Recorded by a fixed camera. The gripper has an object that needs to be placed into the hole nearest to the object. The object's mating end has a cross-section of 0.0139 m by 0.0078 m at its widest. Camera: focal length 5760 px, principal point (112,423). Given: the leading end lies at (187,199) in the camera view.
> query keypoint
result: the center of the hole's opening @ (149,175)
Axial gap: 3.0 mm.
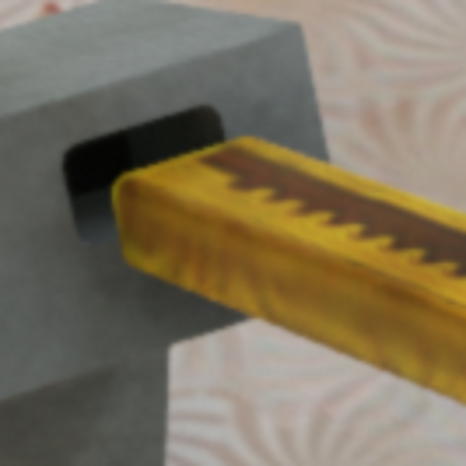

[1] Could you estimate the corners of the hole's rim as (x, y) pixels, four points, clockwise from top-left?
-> (58,149), (217,100), (238,201), (80,251)

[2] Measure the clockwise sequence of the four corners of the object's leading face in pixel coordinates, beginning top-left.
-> (103,176), (254,129), (269,221), (120,269)

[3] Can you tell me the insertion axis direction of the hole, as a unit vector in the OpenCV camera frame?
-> [-0.43, -0.14, 0.89]

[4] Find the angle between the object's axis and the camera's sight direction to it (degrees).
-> 30 deg

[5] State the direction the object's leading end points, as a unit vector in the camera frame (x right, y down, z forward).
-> [-0.45, -0.21, 0.87]

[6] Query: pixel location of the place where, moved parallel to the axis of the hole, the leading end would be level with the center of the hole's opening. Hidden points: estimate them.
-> (170,195)

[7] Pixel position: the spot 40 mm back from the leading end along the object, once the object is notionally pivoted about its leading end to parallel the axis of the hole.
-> (422,253)

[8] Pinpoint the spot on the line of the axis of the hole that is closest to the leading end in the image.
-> (165,179)

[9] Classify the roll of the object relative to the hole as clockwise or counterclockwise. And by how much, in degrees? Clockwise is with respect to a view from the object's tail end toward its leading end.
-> 0 deg

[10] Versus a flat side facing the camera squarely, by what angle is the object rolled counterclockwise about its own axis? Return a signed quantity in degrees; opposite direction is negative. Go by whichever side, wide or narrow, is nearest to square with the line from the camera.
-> 35

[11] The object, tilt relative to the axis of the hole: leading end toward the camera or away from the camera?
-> toward

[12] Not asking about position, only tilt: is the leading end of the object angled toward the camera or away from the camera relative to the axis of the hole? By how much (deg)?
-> toward, 3 deg

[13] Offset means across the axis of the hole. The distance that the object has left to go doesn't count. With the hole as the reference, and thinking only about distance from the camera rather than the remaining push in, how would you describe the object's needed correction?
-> Closer to the camera

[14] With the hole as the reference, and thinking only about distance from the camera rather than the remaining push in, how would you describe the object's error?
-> Further from the camera than the target

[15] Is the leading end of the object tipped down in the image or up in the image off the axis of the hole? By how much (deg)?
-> up, 4 deg
